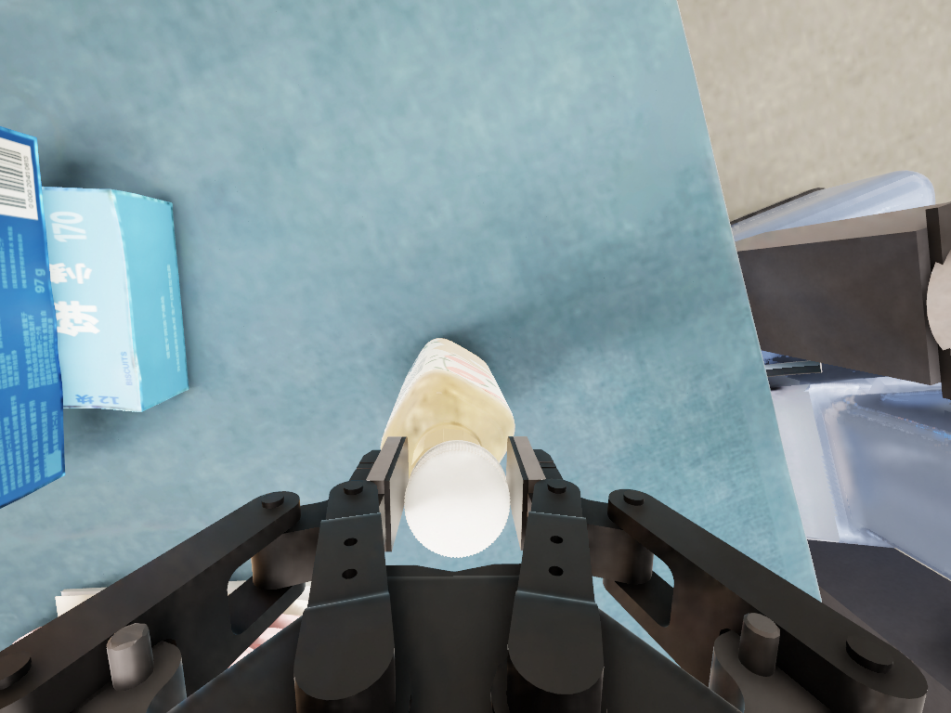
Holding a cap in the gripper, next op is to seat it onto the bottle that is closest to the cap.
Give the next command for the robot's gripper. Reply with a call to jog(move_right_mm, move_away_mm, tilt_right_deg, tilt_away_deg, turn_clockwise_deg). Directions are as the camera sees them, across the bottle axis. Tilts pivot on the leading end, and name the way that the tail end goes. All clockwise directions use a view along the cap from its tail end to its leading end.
jog(-3.0, -0.2, 1, 15, 0)
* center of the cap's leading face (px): (457,490)
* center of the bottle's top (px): (449,478)
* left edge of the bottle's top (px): (409,481)
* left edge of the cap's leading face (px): (407,493)
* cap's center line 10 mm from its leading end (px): (457,496)
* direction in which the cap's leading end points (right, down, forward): [-0.04, 0.09, 1.00]
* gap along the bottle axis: 9.4 mm
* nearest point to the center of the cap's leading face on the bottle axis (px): (449,490)
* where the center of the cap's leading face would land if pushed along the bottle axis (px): (456,478)
